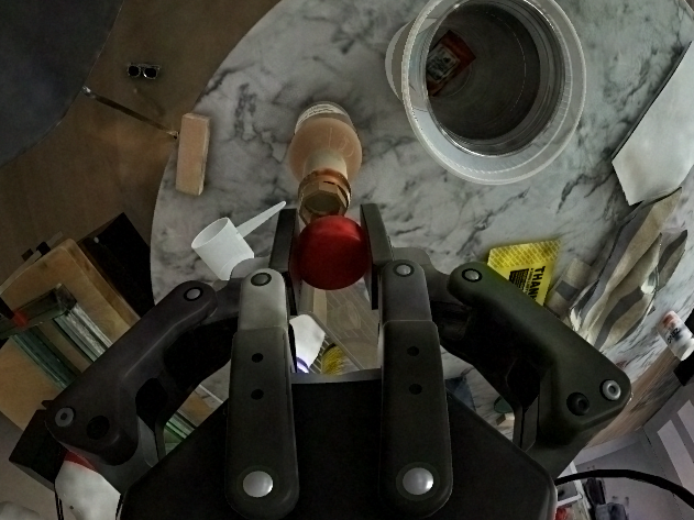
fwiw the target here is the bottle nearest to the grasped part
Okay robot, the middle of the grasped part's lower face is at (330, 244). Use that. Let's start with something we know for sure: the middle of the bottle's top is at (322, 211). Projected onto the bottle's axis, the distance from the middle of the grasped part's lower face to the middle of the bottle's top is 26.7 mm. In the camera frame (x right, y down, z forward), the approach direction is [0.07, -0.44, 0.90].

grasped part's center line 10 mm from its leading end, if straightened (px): (331, 259)
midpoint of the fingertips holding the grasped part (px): (330, 227)
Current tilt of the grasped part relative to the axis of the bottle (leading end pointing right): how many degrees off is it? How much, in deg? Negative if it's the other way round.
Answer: +1
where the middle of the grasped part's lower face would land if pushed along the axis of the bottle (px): (330, 212)
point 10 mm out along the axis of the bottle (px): (321, 222)
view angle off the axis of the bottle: 27°
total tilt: 1°
